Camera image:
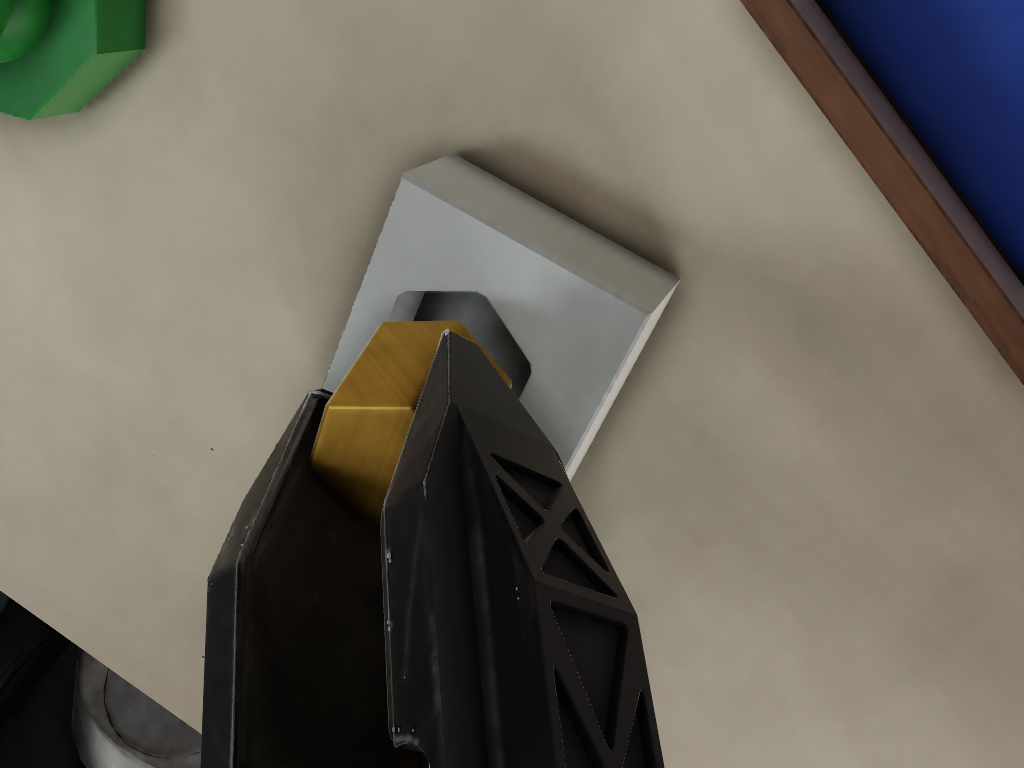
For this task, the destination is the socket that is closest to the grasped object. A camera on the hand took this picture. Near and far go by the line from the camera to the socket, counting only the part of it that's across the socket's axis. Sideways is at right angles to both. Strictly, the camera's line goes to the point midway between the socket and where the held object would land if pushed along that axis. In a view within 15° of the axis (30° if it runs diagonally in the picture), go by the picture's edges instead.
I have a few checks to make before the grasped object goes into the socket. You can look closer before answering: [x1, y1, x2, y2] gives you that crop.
[300, 230, 590, 520]
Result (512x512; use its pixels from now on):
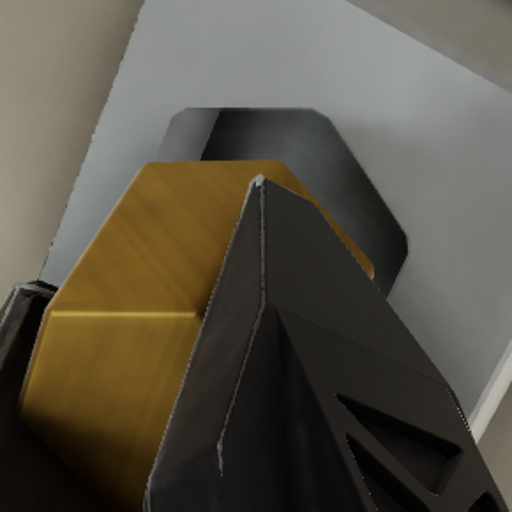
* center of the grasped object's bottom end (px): (241, 263)
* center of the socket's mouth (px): (264, 239)
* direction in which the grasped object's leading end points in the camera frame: [0.26, -0.57, 0.78]
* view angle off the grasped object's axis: 40°
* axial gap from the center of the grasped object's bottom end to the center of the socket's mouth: 5 mm
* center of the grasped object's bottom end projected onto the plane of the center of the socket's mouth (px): (266, 242)
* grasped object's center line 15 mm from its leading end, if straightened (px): (156, 333)
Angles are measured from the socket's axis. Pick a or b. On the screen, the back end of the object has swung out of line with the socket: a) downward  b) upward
a
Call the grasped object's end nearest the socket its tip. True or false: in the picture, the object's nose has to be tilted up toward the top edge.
False
